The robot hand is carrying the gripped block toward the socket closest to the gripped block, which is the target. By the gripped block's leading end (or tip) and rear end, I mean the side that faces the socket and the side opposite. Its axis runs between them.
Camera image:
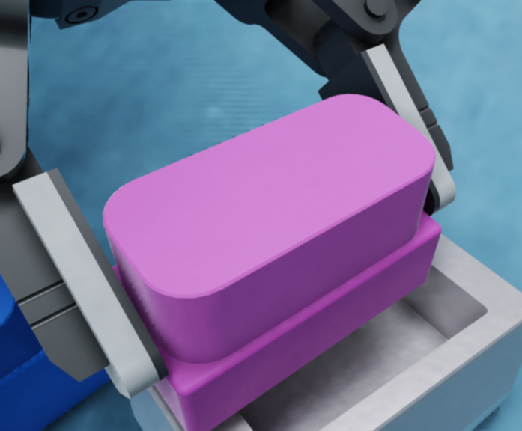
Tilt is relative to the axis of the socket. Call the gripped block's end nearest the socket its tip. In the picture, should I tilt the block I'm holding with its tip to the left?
No
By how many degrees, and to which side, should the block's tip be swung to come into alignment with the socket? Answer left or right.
2 degrees, right
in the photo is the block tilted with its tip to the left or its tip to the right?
left
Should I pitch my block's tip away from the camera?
No.
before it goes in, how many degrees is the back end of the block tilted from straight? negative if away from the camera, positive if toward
+9°
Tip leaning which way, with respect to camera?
Away from the camera.
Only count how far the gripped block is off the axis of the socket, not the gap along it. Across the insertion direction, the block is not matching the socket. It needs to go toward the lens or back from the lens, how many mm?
Back from the lens, 0.8 mm.
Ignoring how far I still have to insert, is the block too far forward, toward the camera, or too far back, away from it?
It's too far forward.
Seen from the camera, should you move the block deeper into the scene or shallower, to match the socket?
Deeper
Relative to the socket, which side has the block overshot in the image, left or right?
Left
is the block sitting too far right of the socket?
no
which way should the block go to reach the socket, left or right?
right
